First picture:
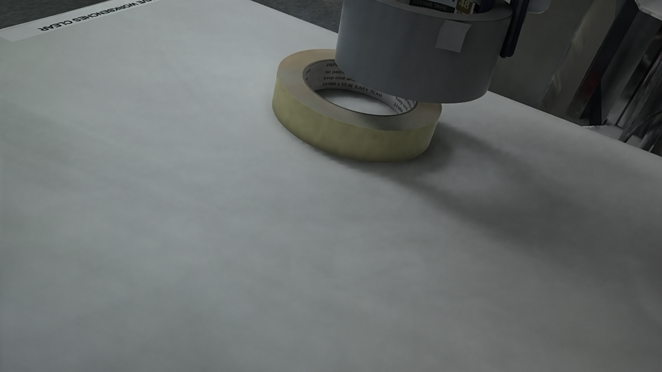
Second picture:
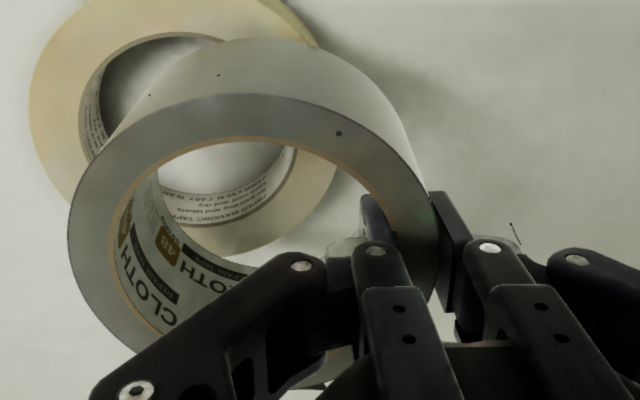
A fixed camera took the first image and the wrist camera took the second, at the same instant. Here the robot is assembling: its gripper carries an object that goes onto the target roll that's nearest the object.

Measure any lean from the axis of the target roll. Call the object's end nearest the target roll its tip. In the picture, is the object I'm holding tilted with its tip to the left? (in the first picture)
No
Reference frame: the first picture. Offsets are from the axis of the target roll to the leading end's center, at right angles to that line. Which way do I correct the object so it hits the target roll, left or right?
left
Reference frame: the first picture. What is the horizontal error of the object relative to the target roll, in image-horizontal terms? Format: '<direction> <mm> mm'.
right 29.1 mm
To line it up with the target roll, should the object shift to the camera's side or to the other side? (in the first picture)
the other side
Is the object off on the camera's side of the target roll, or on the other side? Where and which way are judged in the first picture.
the camera's side
